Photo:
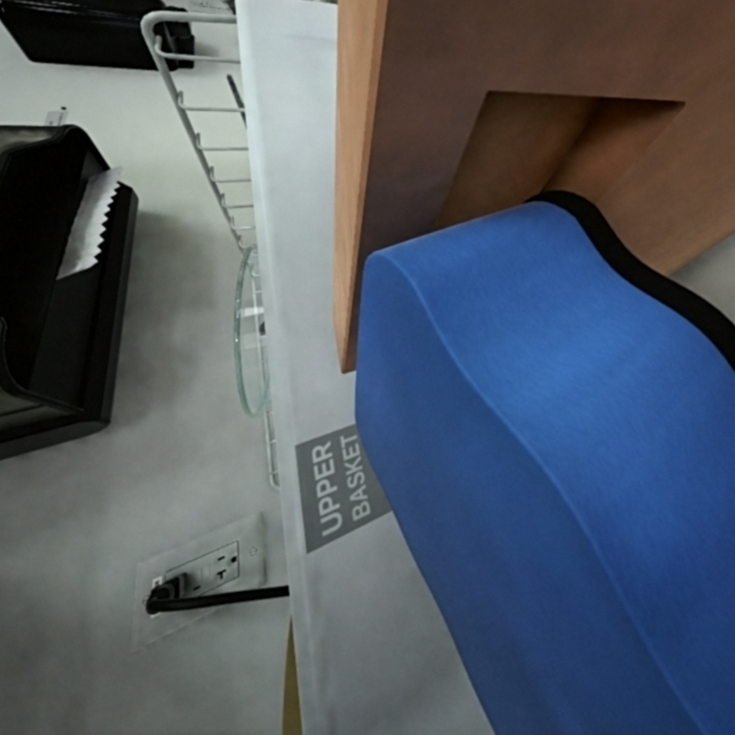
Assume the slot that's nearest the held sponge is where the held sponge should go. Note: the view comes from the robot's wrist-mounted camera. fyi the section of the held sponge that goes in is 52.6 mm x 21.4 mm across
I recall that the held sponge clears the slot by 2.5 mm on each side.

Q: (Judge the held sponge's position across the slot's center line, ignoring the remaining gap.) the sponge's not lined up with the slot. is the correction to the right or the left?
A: to the right
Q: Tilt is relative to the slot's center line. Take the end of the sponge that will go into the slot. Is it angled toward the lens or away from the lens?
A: Away from the lens
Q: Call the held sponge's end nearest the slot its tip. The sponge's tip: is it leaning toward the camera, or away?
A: away
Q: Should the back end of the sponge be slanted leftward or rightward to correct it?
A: It should be slanted leftward.
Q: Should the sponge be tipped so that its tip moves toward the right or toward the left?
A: Its tip should move toward the right.
